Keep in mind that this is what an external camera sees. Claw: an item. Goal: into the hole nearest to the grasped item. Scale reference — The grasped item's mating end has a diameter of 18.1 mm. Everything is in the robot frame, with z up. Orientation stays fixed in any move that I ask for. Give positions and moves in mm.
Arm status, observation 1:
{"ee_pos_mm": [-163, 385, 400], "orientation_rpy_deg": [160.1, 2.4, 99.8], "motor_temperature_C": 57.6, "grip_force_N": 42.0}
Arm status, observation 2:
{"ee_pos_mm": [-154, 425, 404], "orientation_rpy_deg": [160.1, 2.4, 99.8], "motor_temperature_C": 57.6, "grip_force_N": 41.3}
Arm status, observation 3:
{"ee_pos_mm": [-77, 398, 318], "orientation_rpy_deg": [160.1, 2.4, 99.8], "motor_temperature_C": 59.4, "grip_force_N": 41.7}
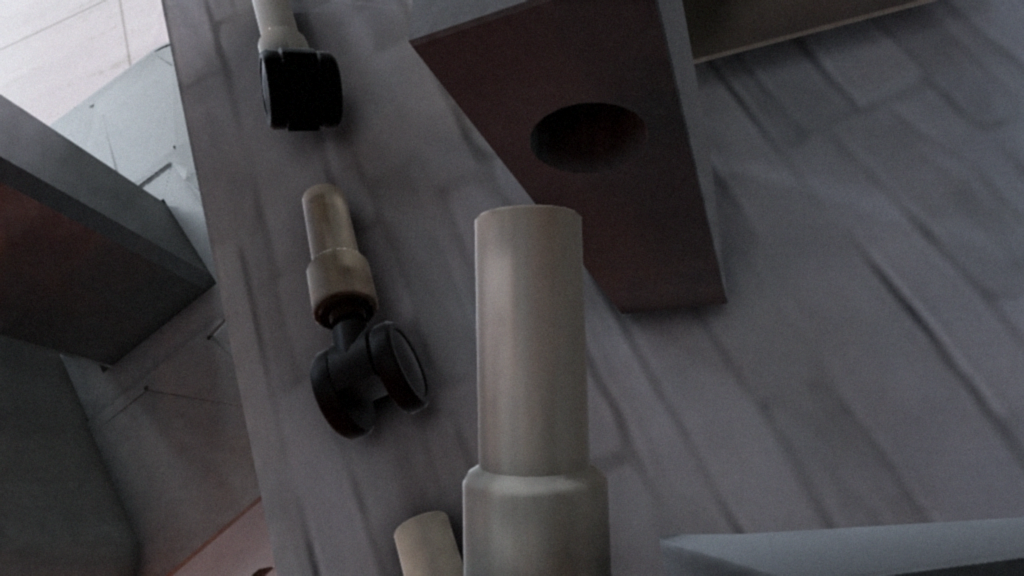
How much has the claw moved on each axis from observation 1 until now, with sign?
[86, 13, -82]
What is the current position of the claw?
[-77, 398, 318]
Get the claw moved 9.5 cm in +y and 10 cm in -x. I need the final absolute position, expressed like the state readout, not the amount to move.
[-177, 493, 318]
